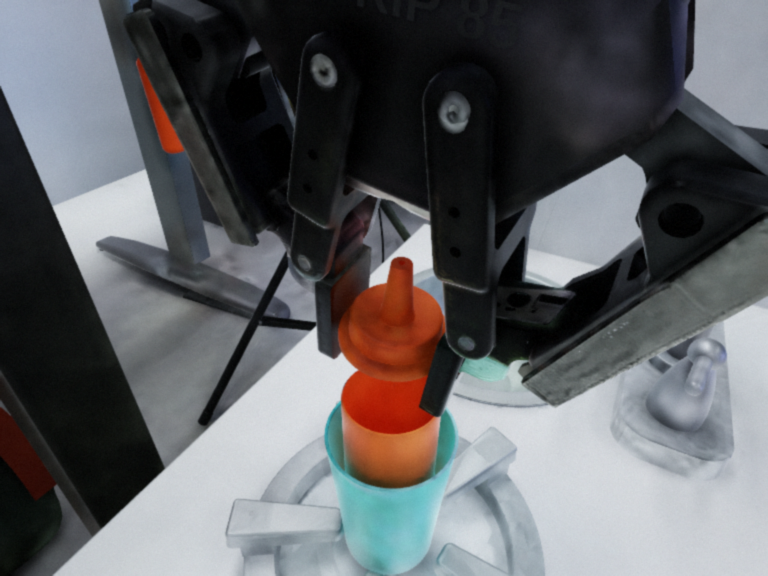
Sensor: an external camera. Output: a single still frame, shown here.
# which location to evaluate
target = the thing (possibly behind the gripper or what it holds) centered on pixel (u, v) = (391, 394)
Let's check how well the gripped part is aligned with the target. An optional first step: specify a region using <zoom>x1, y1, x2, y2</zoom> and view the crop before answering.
<zoom>220, 230, 540, 550</zoom>
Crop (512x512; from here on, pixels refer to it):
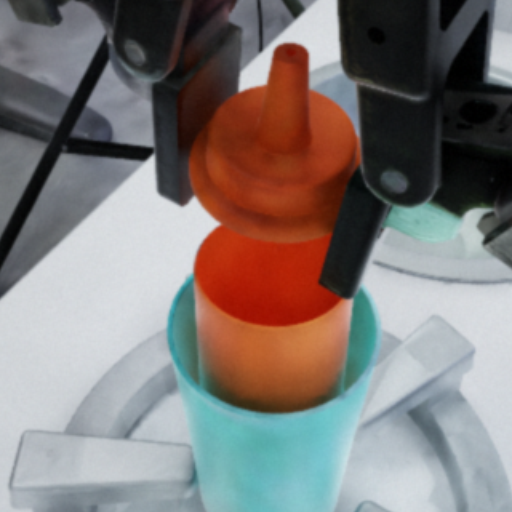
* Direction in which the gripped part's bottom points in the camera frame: [-0.05, 0.74, 0.67]
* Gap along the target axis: 26.0 mm

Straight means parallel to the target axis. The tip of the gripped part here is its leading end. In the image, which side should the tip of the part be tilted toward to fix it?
Right

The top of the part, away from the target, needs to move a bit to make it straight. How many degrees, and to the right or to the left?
2° to the left

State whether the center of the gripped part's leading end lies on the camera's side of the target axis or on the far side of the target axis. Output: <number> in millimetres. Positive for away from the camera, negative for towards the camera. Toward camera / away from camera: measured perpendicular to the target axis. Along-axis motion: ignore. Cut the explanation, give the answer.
0.3
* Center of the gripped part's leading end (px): (279, 170)
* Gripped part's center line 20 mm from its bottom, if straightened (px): (282, 86)
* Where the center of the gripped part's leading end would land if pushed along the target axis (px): (275, 262)
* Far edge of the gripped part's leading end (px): (282, 108)

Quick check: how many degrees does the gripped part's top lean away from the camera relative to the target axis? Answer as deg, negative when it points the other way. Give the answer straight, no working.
-7
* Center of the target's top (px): (274, 263)
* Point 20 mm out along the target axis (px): (277, 194)
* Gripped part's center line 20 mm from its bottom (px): (286, 95)

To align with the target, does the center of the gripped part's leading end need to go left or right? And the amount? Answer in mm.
0.3 mm left
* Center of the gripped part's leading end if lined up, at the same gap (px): (277, 171)
